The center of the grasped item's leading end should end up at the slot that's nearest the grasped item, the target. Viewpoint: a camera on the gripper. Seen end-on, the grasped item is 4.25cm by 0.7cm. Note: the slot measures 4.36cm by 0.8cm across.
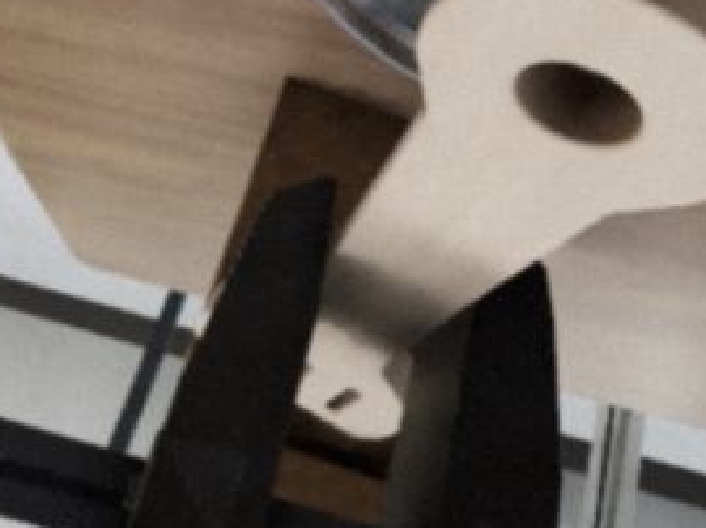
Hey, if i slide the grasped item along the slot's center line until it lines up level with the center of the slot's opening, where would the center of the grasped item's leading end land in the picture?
(281, 383)

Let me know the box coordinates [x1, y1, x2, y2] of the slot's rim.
[209, 384, 415, 489]

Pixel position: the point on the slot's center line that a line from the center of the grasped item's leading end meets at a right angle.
(319, 432)

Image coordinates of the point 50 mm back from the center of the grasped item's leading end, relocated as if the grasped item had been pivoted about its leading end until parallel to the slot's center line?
(343, 310)

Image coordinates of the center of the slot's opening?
(314, 436)

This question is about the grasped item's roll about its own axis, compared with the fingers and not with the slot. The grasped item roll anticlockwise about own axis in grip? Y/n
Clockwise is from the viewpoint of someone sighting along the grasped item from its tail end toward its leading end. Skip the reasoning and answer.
no

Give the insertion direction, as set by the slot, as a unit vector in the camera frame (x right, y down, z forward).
[-0.20, 0.43, 0.88]

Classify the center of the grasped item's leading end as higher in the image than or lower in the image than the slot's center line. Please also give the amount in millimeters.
higher, 11 mm

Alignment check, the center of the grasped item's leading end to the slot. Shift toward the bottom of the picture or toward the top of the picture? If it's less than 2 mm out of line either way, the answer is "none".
down

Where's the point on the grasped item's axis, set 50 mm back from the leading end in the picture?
(334, 329)

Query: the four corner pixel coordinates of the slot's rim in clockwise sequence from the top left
(222, 384), (415, 451), (407, 489), (209, 422)

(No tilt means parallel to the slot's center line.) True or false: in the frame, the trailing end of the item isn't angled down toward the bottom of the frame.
False

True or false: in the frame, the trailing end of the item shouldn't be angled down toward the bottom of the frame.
True

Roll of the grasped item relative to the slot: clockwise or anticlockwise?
clockwise

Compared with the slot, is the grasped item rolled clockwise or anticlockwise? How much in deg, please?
clockwise, 11°

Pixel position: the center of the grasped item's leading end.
(285, 378)

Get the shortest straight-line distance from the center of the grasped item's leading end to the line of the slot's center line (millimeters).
13 mm
